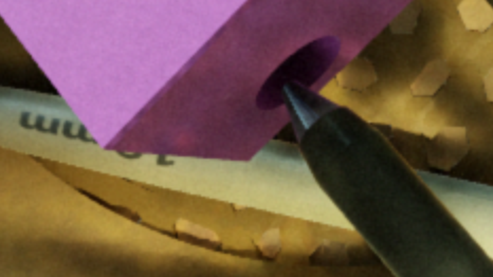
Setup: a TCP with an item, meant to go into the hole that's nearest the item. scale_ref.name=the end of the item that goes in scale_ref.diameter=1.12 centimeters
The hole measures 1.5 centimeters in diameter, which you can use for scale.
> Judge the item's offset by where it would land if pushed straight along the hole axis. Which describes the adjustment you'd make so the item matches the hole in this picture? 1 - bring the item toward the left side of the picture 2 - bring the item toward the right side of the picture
2
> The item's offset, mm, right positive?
-2.4 mm
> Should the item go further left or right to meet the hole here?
right
